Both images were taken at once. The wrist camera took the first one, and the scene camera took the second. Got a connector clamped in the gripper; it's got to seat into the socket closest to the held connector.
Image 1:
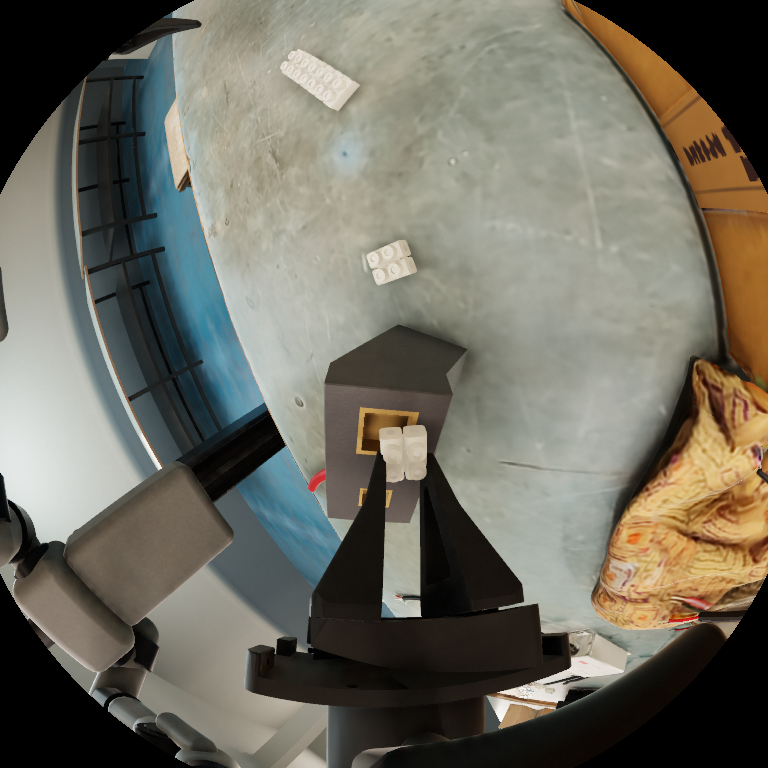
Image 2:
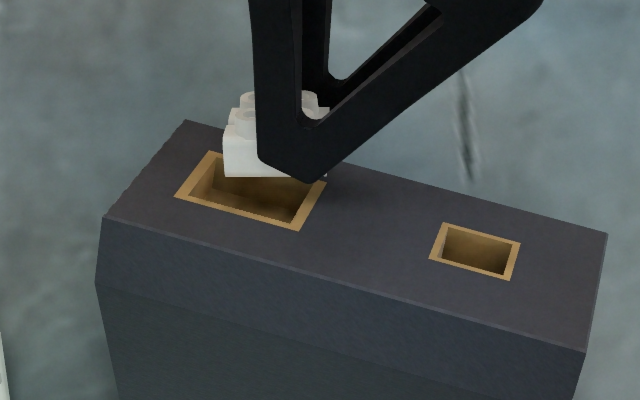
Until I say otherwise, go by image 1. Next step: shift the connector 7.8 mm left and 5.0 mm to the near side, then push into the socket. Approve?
No. Swing the connector's tail end 2° left and 12° to the far side, pivoting on its leading end. Turn it 10° clockwise, as seen from its tail end. Then make that move, and push it straight in.
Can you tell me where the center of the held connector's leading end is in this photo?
[402, 447]
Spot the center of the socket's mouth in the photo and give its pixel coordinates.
[385, 434]
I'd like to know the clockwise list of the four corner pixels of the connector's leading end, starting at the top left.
[379, 428], [423, 424], [423, 465], [383, 468]
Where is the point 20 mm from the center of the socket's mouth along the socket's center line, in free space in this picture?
[386, 465]
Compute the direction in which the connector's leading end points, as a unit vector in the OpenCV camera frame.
[-0.04, -0.36, 0.93]
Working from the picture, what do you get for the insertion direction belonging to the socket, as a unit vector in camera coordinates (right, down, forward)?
[-0.01, -0.55, 0.84]
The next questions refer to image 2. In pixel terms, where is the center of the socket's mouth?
[252, 189]
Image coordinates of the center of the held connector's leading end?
[279, 161]
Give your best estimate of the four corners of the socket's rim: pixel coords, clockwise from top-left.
[216, 157], [313, 183], [290, 223], [187, 195]
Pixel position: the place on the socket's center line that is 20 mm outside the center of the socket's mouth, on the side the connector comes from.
[265, 113]
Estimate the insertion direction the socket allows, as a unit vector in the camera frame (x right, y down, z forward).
[-0.17, 0.87, 0.47]
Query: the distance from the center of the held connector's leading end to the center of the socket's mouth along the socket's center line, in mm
4.6
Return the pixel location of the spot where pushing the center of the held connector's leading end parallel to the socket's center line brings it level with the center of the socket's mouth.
[276, 178]
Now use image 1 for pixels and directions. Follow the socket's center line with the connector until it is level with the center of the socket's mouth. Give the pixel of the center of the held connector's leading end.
[402, 441]
